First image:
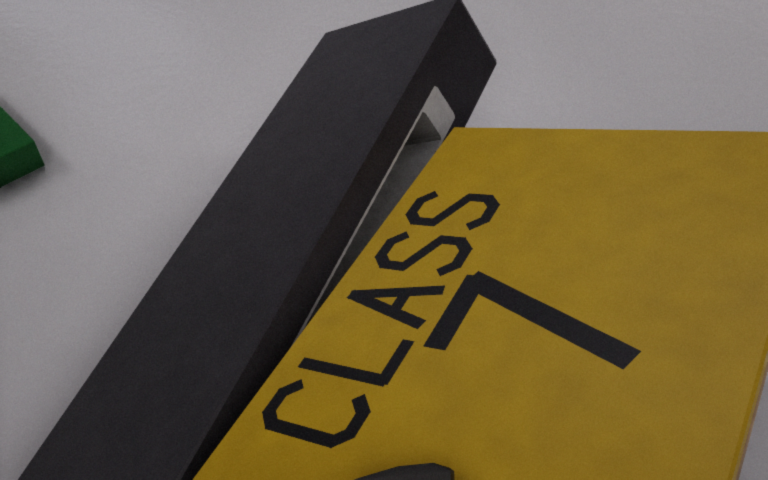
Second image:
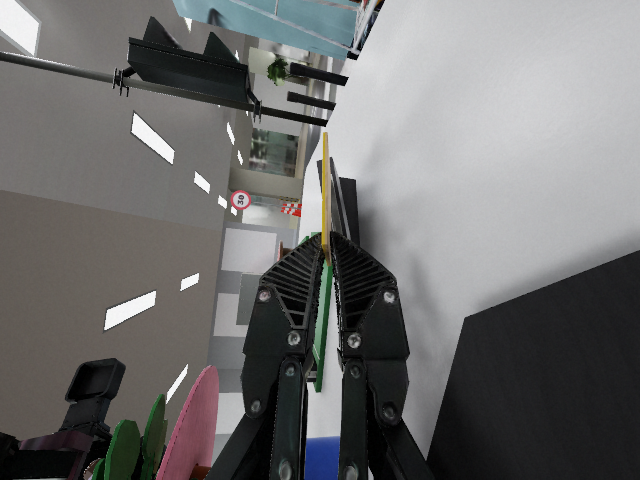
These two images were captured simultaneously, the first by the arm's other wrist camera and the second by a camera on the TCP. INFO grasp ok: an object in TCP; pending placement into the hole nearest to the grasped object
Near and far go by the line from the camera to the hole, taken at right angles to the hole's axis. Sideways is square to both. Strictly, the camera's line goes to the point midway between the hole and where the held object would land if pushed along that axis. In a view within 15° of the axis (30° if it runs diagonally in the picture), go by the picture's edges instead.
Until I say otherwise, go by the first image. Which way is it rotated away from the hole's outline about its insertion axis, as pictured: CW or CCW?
CW

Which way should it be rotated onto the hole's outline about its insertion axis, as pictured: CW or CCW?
CCW

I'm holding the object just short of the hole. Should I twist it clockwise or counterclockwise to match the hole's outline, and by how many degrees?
Counterclockwise, 9 degrees.

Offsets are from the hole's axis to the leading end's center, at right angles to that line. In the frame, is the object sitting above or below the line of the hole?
Above

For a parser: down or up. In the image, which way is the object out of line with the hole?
up

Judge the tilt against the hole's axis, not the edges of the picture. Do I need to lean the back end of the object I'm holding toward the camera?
Yes.

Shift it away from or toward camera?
Away

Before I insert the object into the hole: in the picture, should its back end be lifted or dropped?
Lifted

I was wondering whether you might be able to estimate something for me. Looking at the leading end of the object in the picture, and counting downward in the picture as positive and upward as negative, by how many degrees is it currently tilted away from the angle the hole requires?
-8°
